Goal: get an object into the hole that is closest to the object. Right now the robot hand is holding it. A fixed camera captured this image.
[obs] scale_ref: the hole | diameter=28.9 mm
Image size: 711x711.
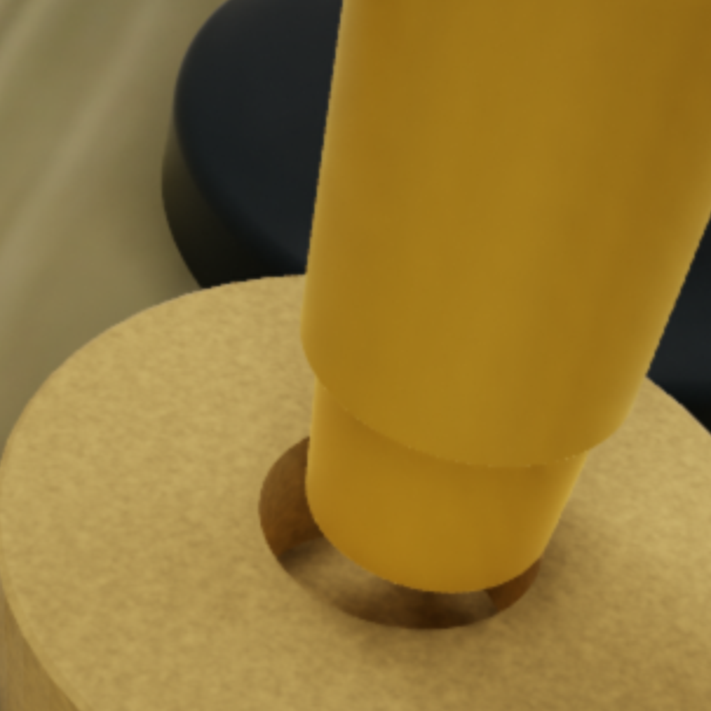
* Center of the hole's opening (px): [403, 520]
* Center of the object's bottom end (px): [428, 504]
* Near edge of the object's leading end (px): [407, 591]
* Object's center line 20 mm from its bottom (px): [473, 338]
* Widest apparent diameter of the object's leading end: 251 px
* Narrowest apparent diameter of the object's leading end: 170 px
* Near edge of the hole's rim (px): [376, 623]
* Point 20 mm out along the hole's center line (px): [442, 361]
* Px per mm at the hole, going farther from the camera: 7.0
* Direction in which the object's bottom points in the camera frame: [-0.16, 0.61, 0.78]
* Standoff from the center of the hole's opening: 4.0 mm
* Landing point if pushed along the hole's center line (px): [421, 533]
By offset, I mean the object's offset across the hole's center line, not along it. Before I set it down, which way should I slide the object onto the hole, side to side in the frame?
Left
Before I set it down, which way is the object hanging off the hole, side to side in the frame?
Right
